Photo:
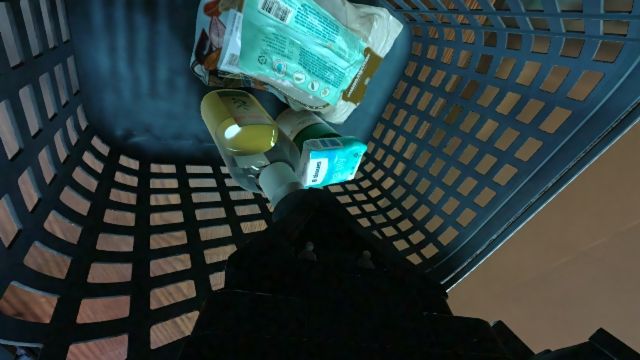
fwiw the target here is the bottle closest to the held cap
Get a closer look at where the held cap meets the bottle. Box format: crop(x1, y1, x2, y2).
crop(240, 150, 340, 250)
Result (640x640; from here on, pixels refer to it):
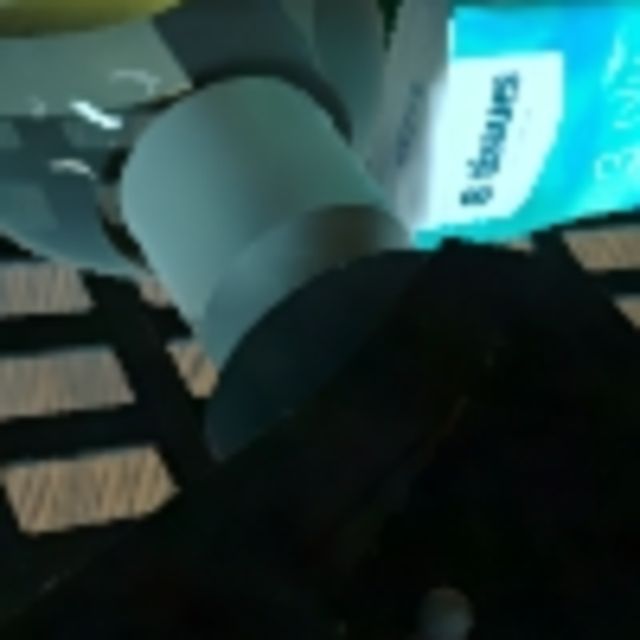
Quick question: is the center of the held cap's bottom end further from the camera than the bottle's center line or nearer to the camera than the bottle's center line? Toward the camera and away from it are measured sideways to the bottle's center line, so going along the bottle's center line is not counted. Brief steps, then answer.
Leading end at [354, 372], bottle at [317, 303]
Gap along the axis ≈ 14.4 mm
Pushed straight on, it lands at [295, 282]
Its miss has a component of 29.4 px nearer to the camera
Scale that way ≈ 5.91 px/mm
Offset = 29.4 / 5.91 = 5.0 mm
Answer: nearer
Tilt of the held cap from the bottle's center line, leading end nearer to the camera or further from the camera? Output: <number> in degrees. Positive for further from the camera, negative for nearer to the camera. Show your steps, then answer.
If it were straight, the held cap would be seen about 53° from end-on
It's seen about 54° from end-on
Its back end leans 54 - 53 = 1° further from the camera, so its leading end points nearer to the camera
Answer: -1
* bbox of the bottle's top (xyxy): [205, 209, 421, 392]
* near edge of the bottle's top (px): [272, 235]
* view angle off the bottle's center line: 50°
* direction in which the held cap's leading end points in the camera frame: [-0.52, -0.59, 0.62]
